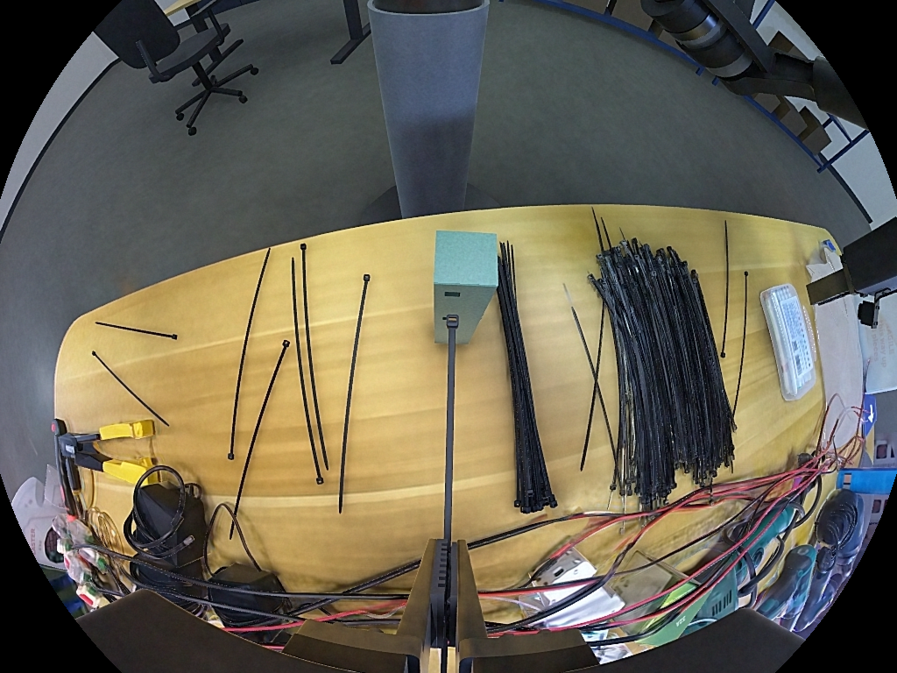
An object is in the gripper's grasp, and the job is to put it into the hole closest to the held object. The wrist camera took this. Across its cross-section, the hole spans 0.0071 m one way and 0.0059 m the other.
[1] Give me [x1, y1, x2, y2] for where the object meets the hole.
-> [390, 260, 500, 370]
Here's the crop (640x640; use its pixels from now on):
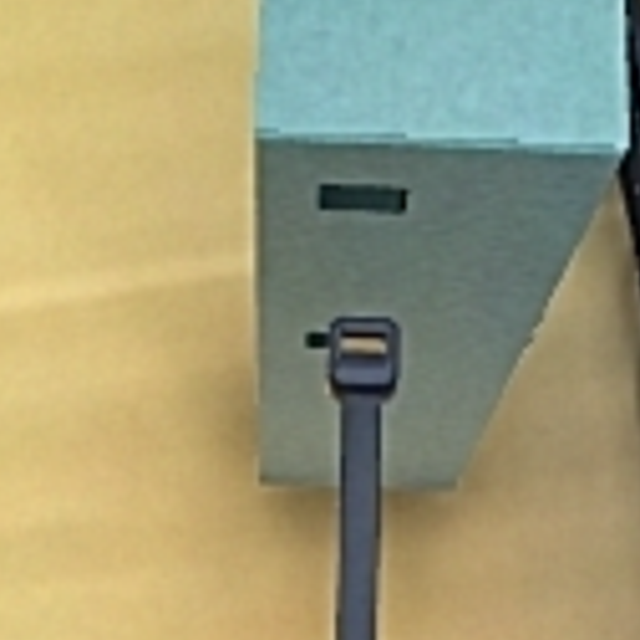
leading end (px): (363, 324)
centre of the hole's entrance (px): (362, 199)
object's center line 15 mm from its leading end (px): (359, 525)
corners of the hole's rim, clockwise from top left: (317, 184), (410, 187), (404, 213), (315, 210)
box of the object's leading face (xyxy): [327, 313, 399, 335]
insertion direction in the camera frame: [0.03, -0.98, 0.22]
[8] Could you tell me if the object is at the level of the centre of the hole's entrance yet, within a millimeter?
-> no
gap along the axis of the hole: 12 mm
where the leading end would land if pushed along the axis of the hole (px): (367, 167)
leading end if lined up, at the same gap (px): (358, 350)
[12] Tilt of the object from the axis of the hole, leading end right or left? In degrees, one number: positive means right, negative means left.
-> 0
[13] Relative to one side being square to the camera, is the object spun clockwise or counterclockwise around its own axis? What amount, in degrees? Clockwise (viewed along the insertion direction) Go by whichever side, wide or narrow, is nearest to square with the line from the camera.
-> Can't tell exactly from this view: probably between 13 degrees clockwise and 21 degrees counterclockwise. A closer look or another angle would help.
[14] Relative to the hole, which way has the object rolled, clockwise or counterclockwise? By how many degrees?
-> Can't tell exactly from this view: probably between 16 degrees clockwise and 18 degrees counterclockwise. I'd look again from closer, or from another side.
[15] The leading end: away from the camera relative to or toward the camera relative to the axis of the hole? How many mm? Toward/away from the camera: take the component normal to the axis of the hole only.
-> toward, 7 mm
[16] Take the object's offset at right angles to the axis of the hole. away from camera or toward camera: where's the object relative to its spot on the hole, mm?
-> toward camera, 7 mm
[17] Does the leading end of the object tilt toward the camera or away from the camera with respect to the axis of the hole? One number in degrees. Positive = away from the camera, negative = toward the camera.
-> +6
